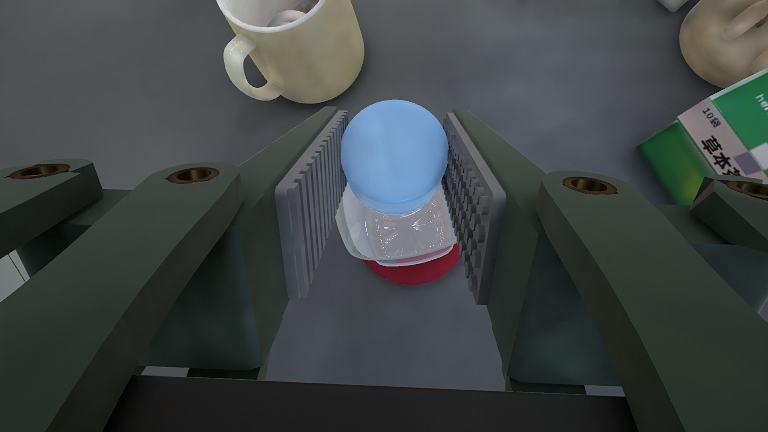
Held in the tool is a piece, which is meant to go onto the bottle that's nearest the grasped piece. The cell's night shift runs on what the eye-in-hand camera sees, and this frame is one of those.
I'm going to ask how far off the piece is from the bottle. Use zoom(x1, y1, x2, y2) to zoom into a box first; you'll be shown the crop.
zoom(300, 70, 500, 270)
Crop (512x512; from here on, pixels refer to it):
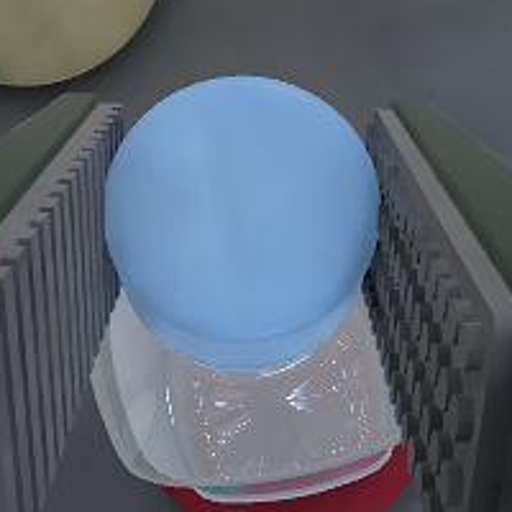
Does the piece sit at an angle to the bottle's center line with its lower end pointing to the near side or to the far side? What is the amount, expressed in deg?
Far side, 1°
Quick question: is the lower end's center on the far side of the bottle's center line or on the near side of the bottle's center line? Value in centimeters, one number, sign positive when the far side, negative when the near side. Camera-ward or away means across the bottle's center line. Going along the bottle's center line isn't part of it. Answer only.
-0.2
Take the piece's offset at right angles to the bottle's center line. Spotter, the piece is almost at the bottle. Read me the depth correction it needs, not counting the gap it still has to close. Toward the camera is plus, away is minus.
-2 mm
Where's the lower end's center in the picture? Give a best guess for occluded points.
(241, 252)
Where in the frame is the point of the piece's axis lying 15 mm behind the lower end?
(241, 214)
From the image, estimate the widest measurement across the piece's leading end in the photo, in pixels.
244 px
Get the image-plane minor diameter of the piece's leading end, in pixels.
234 px
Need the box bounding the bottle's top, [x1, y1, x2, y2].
[129, 157, 362, 383]
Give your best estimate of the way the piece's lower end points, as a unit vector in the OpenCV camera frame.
[0.03, 0.16, 0.99]
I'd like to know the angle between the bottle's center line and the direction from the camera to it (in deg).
16°
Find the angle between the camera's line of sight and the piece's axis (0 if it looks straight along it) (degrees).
17°
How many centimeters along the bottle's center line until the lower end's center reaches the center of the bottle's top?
1.4 cm
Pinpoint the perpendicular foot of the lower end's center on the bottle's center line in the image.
(237, 239)
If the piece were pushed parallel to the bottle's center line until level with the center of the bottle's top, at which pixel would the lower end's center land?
(248, 280)
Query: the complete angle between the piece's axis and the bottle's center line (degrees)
4°
